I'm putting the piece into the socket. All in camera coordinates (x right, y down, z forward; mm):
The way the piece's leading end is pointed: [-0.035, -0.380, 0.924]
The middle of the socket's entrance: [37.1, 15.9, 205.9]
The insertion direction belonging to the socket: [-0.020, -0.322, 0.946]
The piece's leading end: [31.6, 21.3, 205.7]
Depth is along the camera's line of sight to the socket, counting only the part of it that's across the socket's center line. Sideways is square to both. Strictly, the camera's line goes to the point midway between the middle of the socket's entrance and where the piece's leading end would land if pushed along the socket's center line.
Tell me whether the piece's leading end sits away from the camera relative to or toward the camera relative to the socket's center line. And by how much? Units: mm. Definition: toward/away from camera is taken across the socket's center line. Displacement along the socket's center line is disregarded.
2.3 mm away
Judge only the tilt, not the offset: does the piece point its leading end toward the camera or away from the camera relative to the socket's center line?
Toward
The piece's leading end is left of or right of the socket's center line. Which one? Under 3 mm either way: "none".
Left
